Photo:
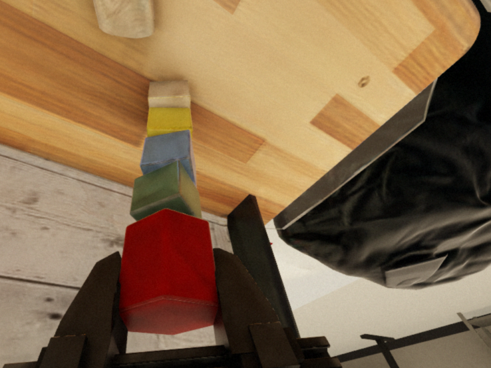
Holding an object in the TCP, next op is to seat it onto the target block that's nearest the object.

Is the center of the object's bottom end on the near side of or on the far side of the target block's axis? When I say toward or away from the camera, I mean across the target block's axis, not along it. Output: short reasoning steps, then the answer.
Leading end at (169, 236), target block at (167, 221)
Gap along the axis ≈ 12.3 mm
Pushed straight on, it lands at (168, 218)
Its miss has a component of 3.5 px to the near side
Scale that way ≈ 1.25 px/mm
Offset = 3.5 / 1.25 = 2.8 mm
Final answer: Near side

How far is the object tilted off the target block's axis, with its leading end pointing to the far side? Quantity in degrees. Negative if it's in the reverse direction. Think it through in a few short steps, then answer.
Leading end at (169, 236)
30 mm back along its center line: (171, 296)
If it were straight, that would be at (171, 295)
The difference has a component of 0.6 px to the far side
At about 1.04 px/mm, that's 0.6 / 1.04 = 0.6 mm
Its tail end leans asin(0.6 / 30) = 1° that way, so its leading end points to the near side
Final answer: -1

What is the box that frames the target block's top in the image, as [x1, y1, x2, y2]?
[128, 193, 204, 243]
